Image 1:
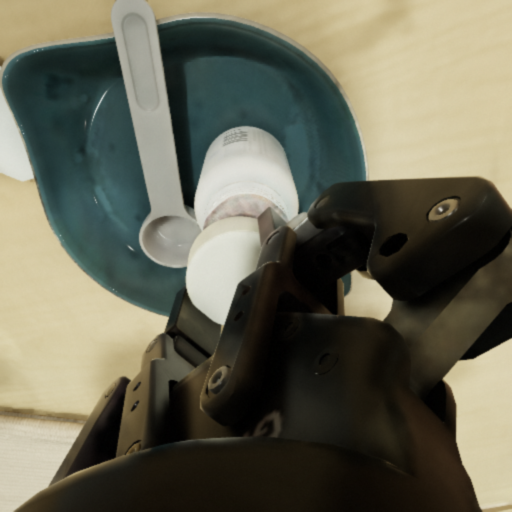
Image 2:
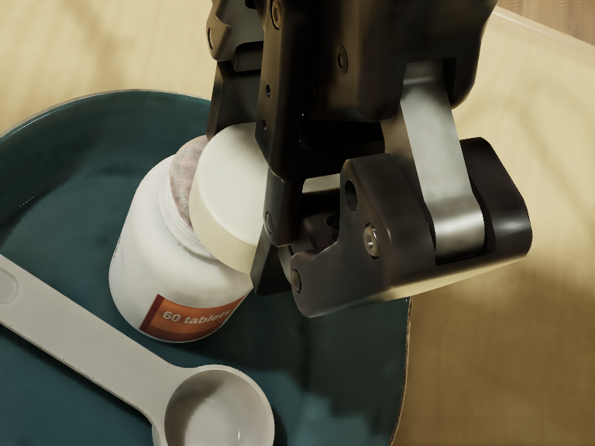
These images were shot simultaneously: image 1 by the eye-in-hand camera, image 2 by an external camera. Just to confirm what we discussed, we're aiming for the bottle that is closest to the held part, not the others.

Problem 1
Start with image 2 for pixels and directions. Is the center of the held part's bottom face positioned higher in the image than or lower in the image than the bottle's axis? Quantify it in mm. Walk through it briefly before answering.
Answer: Leading end at [262, 210], bottle at [230, 185]
Gap along the axis ≈ 3.9 mm
Pushed straight on, it lands at [259, 216]
Its miss has a component of 26.1 px down in the image
Scale that way ≈ 2.98 px/mm
Offset = 26.1 / 2.98 = 8.8 mm
Answer: Lower, 8.8 mm
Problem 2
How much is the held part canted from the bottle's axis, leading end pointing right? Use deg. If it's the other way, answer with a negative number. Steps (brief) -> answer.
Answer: Leading end at [262, 210]
10 mm back along its center line: [269, 193]
If it were straight, that would be at [272, 196]
The difference has a component of 2.8 px left
At about 3.37 px/mm, that's 2.8 / 3.37 = 0.8 mm
Its rear end leans asin(0.8 / 10) = 5° that way, so its leading end points right
Answer: 5
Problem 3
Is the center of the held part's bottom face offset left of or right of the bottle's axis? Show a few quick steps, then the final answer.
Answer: Leading end at [262, 210], bottle at [230, 185]
Gap along the axis ≈ 3.9 mm
Pushed straight on, it lands at [259, 216]
Its miss has a component of 30.1 px right
Scale that way ≈ 3.24 px/mm
Offset = 30.1 / 3.24 = 9.3 mm
Answer: Right
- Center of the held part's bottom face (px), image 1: [239, 264]
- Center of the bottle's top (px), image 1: [246, 235]
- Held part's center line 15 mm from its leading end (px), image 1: [240, 280]
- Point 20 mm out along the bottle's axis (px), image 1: [247, 259]
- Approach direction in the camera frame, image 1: [-0.03, -0.52, 0.85]
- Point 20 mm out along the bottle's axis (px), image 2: [247, 155]
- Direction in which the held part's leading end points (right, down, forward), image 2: [-0.23, 0.50, 0.84]
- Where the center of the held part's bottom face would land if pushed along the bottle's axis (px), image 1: [239, 259]
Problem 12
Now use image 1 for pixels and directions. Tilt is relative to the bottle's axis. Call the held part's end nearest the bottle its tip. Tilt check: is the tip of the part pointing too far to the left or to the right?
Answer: left
